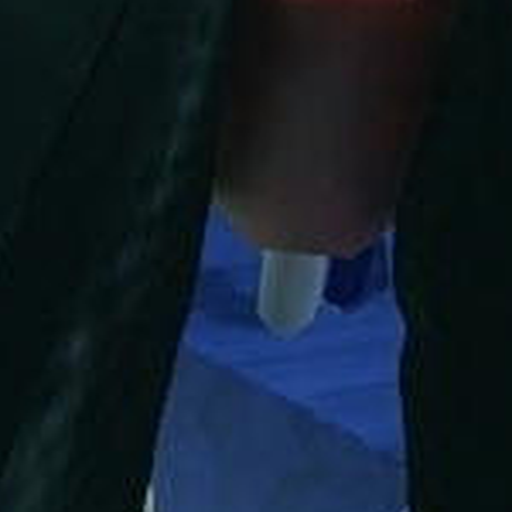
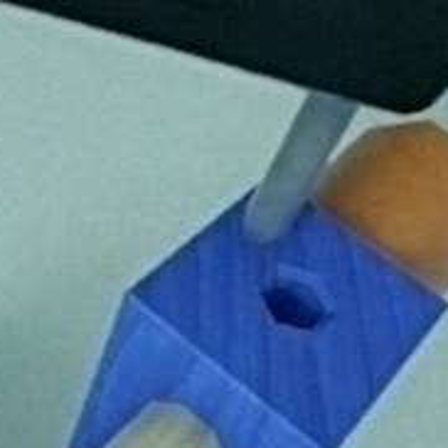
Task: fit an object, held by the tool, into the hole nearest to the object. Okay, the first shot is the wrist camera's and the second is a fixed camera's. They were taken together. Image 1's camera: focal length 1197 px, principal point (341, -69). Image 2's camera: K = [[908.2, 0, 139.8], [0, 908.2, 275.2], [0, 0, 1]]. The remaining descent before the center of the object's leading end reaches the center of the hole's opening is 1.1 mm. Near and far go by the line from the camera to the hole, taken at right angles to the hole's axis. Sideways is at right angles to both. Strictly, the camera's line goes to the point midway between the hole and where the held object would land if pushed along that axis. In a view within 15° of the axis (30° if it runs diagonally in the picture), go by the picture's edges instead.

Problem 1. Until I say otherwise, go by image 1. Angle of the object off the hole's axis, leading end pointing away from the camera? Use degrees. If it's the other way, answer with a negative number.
-1.5

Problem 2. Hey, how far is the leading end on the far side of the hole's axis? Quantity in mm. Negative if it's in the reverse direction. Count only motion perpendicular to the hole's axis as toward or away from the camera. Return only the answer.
-5.7

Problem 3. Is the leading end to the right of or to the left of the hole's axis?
Left

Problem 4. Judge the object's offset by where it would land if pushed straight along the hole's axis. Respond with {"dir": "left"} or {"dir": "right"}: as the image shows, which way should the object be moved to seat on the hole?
{"dir": "right"}

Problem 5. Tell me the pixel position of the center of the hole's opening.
(341, 264)

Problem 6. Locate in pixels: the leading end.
(284, 321)

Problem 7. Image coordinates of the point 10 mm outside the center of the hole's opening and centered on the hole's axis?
(354, 205)

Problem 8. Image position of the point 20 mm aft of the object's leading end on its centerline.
(304, 189)

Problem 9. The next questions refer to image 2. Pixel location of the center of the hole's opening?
(297, 298)

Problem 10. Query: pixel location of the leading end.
(255, 240)

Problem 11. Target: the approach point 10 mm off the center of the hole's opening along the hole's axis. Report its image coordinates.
(341, 225)

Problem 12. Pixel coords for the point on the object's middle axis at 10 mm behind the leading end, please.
(297, 164)

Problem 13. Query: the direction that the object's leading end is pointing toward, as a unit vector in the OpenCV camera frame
[-0.26, 0.61, 0.75]

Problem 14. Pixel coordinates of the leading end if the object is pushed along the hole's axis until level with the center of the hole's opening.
(251, 247)

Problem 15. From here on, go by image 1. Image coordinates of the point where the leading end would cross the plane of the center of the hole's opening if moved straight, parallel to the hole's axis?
(283, 327)

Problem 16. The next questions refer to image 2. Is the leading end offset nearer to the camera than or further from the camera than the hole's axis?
Further
